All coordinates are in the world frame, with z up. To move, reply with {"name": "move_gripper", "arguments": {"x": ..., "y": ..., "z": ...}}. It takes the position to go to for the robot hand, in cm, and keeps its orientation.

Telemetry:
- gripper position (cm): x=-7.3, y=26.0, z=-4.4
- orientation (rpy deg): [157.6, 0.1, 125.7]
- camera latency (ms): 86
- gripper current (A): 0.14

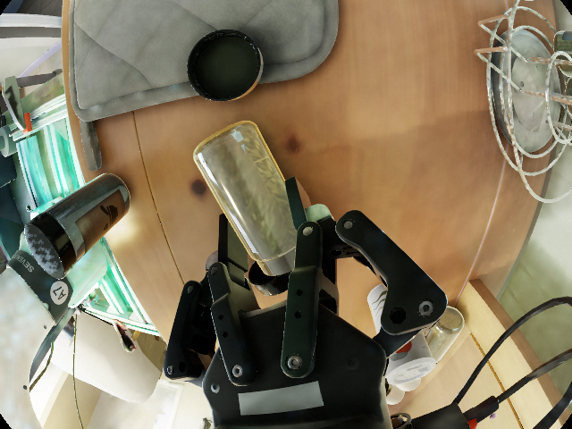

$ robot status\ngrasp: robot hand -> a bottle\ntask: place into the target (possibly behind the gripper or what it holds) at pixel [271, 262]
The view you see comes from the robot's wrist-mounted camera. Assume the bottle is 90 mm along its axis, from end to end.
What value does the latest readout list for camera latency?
86 ms
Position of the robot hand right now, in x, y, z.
x=-7.3, y=26.0, z=-4.4
